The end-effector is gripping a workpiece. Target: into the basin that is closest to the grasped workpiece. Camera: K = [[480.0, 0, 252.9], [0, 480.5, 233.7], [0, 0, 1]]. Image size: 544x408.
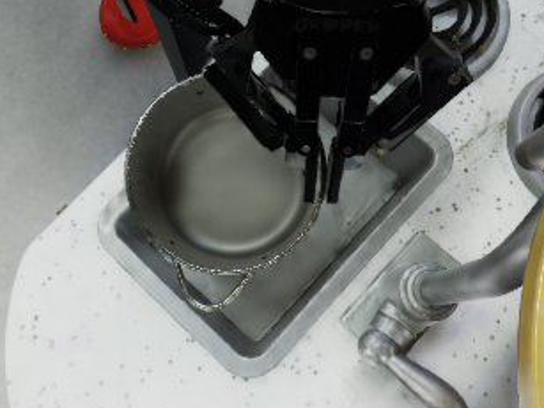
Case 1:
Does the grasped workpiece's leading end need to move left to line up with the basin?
no
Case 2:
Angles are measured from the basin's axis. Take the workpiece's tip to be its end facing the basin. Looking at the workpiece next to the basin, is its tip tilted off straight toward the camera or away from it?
Its tip is tilted off away from the camera.
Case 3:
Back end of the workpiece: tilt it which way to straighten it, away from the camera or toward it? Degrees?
Away from the camera, 13°
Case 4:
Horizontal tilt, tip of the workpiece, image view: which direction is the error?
Right
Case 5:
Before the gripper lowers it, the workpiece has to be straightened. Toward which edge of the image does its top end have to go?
Right
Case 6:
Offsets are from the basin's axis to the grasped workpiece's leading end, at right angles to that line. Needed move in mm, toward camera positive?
6 mm
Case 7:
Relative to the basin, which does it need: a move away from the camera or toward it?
toward
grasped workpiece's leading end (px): [235, 181]
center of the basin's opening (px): [274, 191]
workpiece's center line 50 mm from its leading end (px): [226, 175]
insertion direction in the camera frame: [0.06, 0.21, 0.98]
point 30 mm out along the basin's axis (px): [273, 179]
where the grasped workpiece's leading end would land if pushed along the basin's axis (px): [238, 190]
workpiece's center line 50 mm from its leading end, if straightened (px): [228, 157]
